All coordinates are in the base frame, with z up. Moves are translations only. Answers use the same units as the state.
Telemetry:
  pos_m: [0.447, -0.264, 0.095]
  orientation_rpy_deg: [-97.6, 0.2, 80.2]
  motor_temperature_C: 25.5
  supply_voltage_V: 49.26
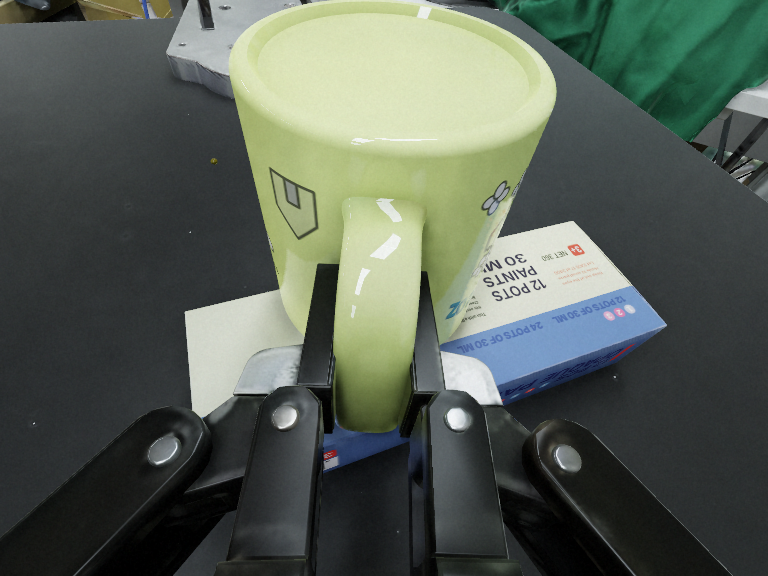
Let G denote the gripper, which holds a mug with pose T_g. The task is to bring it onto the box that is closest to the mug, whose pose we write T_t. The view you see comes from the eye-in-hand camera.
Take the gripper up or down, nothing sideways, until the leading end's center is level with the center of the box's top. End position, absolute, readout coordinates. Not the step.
[0.447, -0.264, 0.094]
